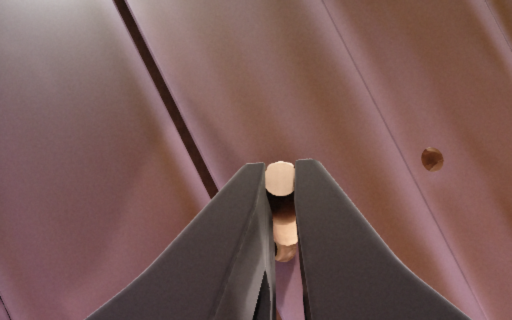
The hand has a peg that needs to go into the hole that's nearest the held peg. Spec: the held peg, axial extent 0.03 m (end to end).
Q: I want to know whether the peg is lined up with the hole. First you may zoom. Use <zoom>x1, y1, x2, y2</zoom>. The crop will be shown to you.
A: <zoom>250, 130, 420, 300</zoom>
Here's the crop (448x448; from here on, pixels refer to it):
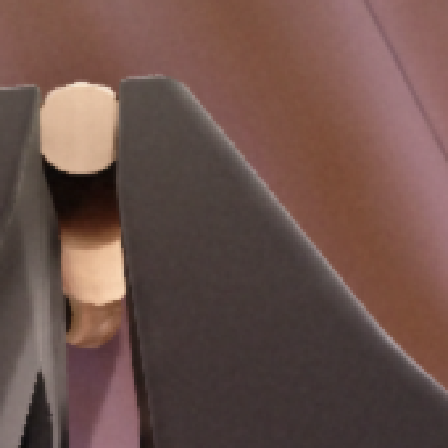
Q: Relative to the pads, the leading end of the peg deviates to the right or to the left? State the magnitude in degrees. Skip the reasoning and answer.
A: left, 2°
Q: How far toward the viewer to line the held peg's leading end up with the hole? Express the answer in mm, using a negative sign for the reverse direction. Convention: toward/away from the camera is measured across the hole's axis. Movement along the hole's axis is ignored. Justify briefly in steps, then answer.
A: Leading end at (98, 267), hole at (87, 310)
Gap along the axis ≈ 5.2 mm
Pushed straight in, it lands at (75, 271)
Its miss has a component of 5.9 px toward the viewer
Scale that way ≈ 13.03 px/mm
Offset = 5.9 / 13.03 = 0.5 mm
So: -0.5
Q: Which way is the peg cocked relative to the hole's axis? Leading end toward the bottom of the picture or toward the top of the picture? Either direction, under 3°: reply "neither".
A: down
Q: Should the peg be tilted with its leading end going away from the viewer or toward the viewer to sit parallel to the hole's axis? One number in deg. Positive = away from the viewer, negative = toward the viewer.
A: -18
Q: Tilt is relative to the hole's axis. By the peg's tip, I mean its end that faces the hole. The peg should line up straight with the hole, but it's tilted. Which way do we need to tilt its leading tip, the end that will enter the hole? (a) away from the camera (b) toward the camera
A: b
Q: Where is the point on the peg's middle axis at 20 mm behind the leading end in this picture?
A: (88, 185)
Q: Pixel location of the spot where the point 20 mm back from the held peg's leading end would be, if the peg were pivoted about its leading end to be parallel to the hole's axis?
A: (208, 246)
